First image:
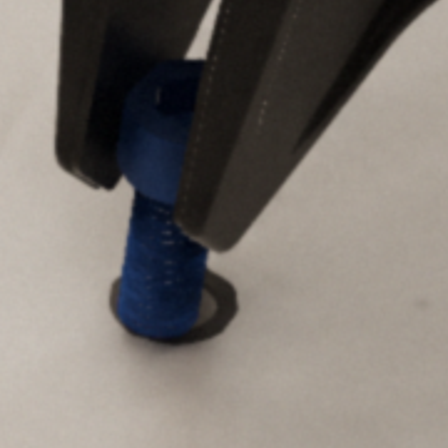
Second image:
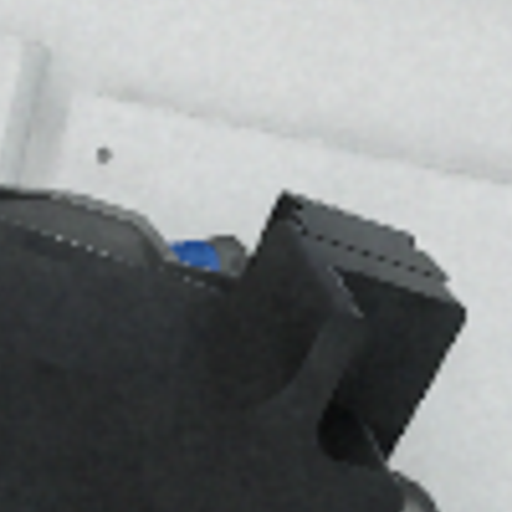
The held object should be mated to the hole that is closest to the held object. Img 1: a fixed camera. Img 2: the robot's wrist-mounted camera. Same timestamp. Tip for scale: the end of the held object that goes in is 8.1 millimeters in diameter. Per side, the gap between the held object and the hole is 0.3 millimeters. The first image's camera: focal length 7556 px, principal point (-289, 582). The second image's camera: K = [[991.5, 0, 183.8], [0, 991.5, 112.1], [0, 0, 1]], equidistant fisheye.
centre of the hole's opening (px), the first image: (173, 302)
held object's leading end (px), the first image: (157, 314)
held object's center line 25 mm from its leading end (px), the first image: (185, 130)
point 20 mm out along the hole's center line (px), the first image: (176, 146)
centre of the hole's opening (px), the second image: (219, 274)
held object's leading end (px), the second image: (198, 264)
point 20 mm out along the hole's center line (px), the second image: (149, 272)
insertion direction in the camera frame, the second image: [0.54, 0.15, 0.83]
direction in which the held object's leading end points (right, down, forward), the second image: [0.59, 0.05, 0.81]
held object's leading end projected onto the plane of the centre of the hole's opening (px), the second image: (202, 265)
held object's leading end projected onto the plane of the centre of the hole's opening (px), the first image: (156, 323)
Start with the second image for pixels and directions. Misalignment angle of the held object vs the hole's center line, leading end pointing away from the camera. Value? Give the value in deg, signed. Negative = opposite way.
-3
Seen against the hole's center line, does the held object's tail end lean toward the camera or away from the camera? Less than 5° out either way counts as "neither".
neither
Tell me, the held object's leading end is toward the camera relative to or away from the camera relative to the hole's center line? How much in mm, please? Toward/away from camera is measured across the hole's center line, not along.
away, 3.3 mm
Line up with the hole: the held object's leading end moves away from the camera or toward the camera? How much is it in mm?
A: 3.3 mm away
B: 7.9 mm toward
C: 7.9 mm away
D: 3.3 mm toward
D
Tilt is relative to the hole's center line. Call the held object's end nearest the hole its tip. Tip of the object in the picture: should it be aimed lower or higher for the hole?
lower
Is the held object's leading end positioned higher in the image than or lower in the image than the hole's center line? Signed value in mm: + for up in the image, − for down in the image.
1.4
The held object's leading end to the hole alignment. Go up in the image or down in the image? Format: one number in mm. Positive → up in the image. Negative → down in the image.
-1.4
